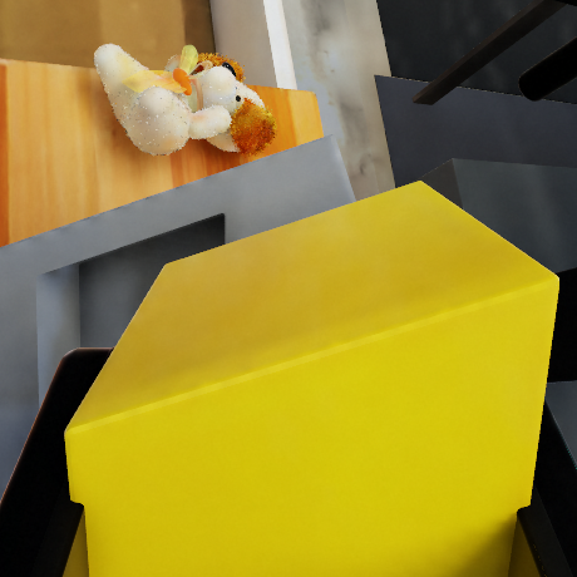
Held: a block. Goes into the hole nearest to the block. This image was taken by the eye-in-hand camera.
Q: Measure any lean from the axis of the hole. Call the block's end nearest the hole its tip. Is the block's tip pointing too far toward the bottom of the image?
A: No

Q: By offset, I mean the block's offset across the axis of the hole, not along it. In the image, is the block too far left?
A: No

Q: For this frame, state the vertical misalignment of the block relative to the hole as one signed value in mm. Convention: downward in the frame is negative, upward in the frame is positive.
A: +7.3 mm

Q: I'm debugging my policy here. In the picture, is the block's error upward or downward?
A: Upward
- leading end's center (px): (289, 315)
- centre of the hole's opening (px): (131, 317)
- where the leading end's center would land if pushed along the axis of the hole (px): (286, 281)
